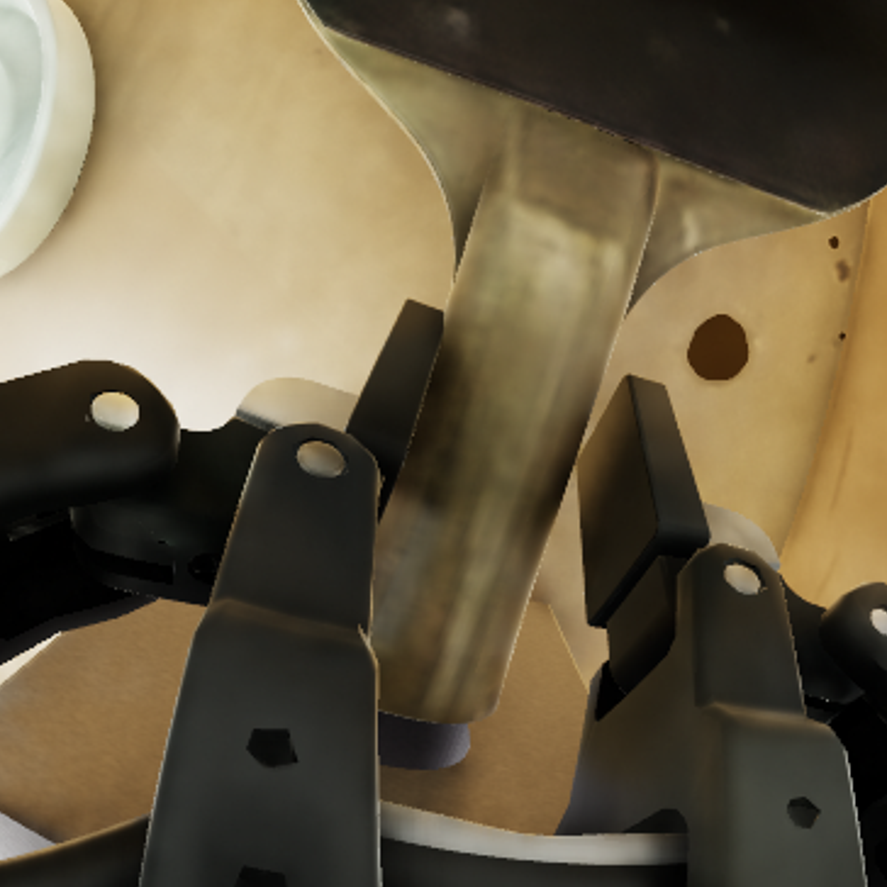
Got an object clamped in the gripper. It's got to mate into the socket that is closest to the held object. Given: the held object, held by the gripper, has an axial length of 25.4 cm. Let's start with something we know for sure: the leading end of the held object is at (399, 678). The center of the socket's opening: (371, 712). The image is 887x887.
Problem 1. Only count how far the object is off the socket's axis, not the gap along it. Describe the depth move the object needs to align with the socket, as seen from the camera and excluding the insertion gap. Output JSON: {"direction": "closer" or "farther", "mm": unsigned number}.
{"direction": "closer", "mm": 2.2}
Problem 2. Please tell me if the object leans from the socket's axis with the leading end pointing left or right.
left
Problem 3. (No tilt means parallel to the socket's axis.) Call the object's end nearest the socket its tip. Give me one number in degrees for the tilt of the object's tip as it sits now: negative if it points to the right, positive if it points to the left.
+2.0°
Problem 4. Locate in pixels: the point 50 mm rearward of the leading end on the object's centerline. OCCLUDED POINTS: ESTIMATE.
(491, 427)
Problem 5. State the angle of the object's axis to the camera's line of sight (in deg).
56.1°
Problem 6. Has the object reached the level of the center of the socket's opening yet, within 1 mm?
no
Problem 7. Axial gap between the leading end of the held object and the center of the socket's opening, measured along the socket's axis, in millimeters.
8.2 mm
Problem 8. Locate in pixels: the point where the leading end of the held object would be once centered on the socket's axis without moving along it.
(381, 679)
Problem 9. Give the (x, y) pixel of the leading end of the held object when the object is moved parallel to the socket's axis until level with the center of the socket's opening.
(388, 710)
